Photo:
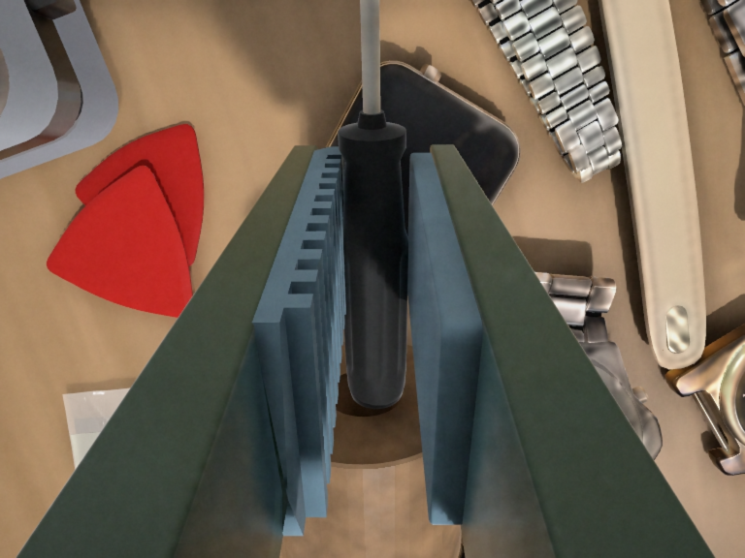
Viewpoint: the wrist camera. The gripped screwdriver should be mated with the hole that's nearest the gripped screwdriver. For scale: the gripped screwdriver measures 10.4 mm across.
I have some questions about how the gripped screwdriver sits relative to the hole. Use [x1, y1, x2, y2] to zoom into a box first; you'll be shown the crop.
[220, 170, 540, 490]
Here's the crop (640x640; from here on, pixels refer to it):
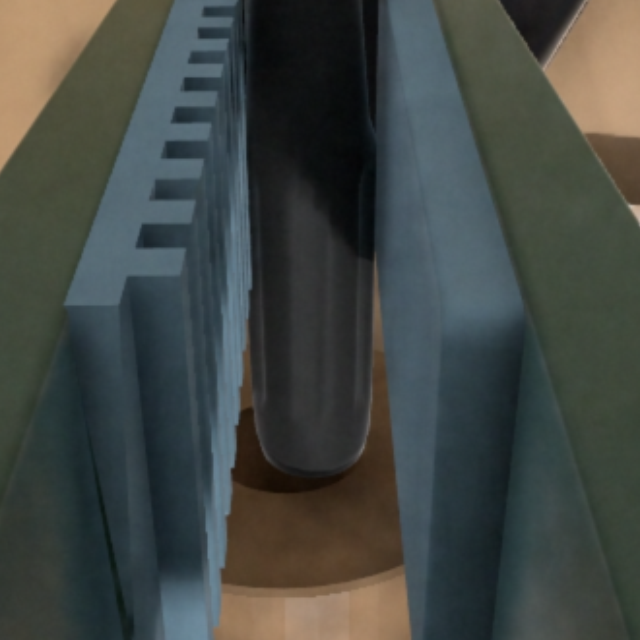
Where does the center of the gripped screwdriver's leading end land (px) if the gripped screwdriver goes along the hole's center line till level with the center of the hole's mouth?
[313, 471]
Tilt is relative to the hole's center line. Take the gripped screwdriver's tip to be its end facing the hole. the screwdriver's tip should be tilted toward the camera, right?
yes
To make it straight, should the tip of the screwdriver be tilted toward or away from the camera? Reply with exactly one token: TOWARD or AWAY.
TOWARD
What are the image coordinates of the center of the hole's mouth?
[289, 443]
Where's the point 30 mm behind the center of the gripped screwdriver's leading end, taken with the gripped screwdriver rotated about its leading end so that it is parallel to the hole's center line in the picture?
[306, 133]
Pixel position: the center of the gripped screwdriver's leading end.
[313, 449]
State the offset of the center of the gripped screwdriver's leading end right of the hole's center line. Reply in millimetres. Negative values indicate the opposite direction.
2.2
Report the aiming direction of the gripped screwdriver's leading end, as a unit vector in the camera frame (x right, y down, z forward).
[0.02, 0.85, 0.52]
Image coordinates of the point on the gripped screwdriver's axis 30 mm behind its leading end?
[307, 154]
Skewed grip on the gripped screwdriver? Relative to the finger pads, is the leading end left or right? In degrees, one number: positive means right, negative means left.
1
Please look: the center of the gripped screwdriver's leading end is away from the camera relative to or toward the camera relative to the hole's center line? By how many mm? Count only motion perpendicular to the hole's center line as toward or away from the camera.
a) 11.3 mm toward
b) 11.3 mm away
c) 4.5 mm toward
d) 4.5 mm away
c
